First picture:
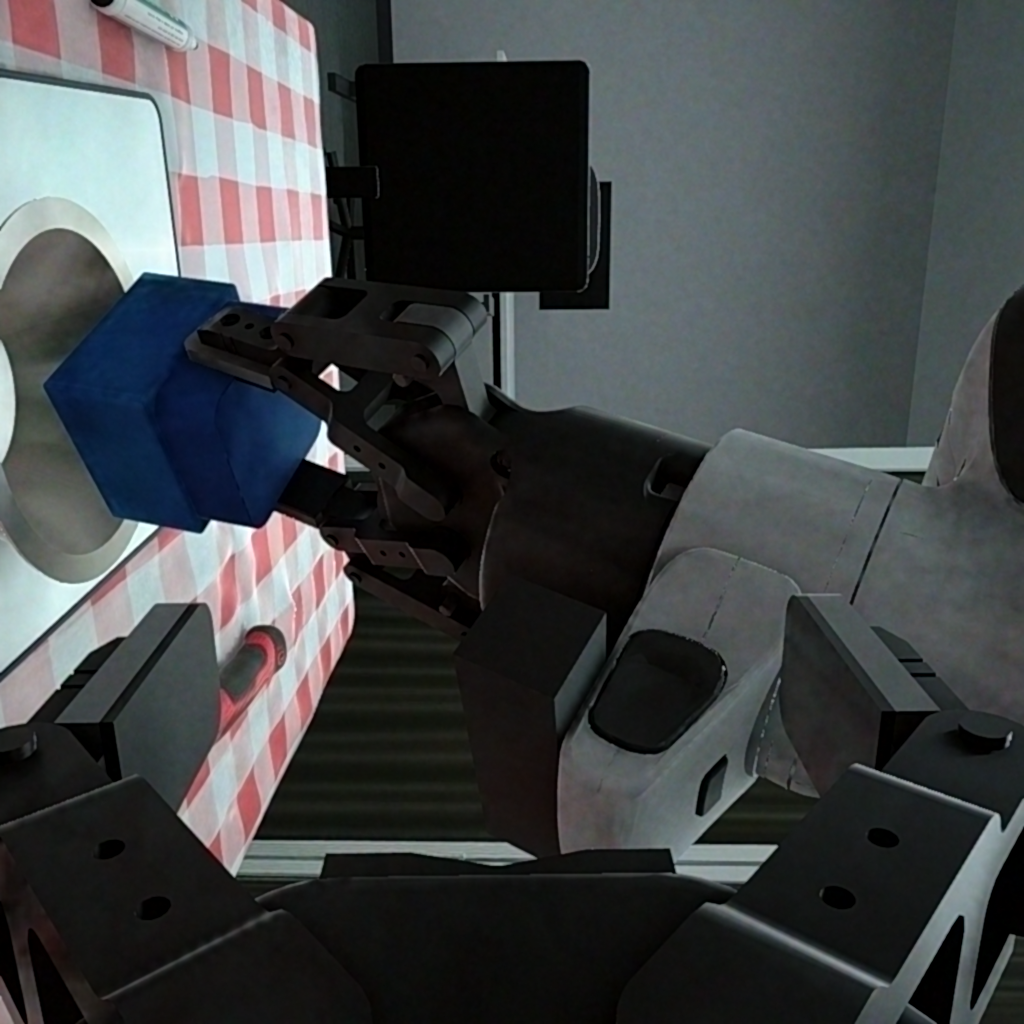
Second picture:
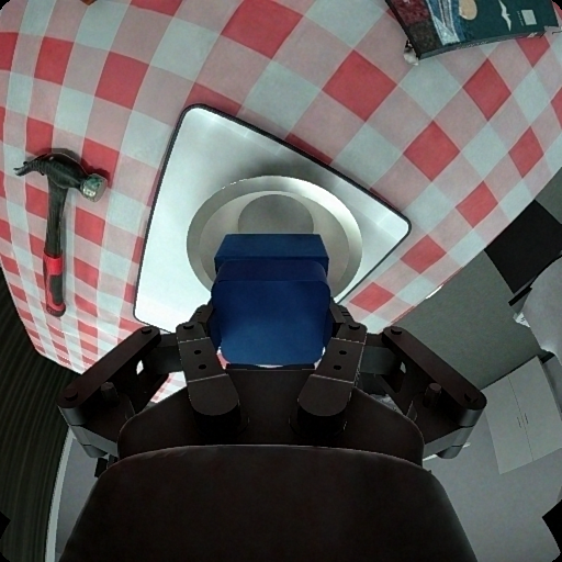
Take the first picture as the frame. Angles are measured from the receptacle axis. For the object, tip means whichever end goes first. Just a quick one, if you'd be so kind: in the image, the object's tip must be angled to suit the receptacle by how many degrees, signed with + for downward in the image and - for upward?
+8°

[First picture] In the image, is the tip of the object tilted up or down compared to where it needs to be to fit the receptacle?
up

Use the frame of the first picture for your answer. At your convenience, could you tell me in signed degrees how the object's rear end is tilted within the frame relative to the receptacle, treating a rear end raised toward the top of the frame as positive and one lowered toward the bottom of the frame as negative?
-8°

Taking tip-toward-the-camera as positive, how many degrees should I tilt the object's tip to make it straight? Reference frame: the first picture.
12 degrees
